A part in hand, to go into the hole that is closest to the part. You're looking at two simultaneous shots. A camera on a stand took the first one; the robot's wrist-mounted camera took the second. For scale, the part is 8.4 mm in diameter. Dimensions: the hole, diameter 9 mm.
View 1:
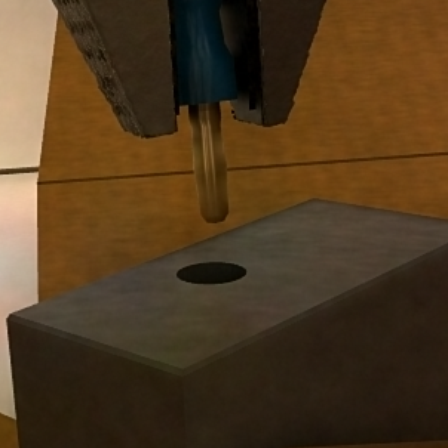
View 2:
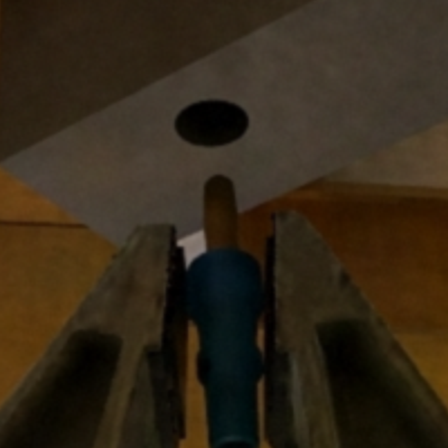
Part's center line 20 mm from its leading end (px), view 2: [226, 306]
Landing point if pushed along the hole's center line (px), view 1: [217, 276]
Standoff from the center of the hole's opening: 7.2 mm
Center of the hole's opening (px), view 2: [211, 123]
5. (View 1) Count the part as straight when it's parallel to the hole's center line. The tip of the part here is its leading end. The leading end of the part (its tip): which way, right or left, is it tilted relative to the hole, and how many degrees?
Right, 3°
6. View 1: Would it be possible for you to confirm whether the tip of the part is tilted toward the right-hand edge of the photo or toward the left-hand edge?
It is tilted toward the right-hand edge.
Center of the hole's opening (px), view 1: [211, 272]
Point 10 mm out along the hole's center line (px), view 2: [216, 190]
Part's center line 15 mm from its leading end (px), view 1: [203, 104]
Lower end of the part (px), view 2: [218, 180]
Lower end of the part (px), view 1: [215, 223]
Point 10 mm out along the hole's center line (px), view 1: [208, 198]
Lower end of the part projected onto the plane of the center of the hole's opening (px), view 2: [215, 133]
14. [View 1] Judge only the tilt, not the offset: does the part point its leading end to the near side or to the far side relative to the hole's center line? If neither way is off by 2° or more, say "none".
Near side
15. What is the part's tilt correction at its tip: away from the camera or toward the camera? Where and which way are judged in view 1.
The tip needs 9° away from the camera.
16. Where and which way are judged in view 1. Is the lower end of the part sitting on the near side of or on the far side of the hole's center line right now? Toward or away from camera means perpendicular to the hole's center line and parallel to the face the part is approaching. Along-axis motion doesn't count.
Near side
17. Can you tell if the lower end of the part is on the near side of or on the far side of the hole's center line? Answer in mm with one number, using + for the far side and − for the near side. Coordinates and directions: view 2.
1.8
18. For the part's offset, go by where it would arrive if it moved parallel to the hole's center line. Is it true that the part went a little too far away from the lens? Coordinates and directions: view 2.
Yes
